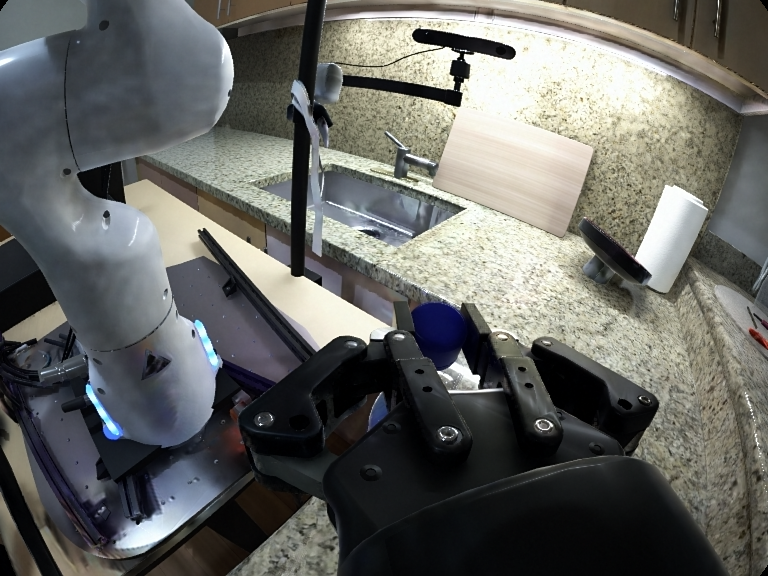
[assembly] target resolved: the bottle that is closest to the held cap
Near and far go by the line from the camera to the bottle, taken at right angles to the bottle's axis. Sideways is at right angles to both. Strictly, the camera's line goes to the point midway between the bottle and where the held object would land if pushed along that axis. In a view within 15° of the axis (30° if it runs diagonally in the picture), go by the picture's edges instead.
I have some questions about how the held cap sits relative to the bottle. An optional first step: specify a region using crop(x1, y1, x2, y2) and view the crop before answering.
crop(350, 250, 500, 400)
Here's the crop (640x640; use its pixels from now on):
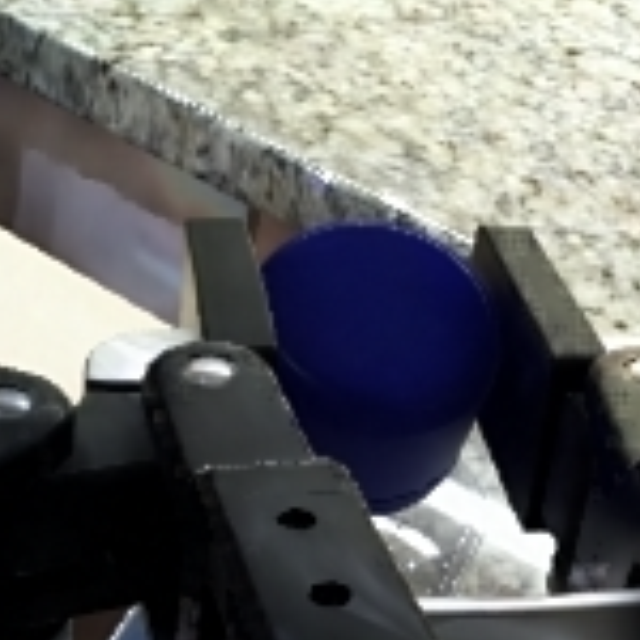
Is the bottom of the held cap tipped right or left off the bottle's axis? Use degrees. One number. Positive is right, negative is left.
0
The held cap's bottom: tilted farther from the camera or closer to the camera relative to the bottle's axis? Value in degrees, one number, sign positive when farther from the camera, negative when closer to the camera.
12
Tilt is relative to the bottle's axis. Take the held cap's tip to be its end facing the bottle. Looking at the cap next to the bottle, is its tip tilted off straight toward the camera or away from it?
Its tip is tilted off away from the camera.
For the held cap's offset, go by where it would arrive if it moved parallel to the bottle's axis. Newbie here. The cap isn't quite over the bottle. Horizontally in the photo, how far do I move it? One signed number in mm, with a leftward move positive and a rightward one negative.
-10 mm
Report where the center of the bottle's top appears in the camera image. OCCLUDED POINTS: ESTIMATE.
x=397, y=497
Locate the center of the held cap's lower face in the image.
x=347, y=415
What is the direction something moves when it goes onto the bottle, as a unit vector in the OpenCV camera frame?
[-0.13, 0.81, 0.58]
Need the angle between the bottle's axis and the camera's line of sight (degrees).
44°
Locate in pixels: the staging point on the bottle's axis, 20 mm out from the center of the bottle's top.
x=437, y=390
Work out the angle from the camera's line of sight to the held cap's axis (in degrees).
35°
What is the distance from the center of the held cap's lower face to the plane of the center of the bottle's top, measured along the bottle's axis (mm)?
14 mm
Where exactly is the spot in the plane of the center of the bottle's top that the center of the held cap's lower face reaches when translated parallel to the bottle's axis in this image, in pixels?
x=324, y=486
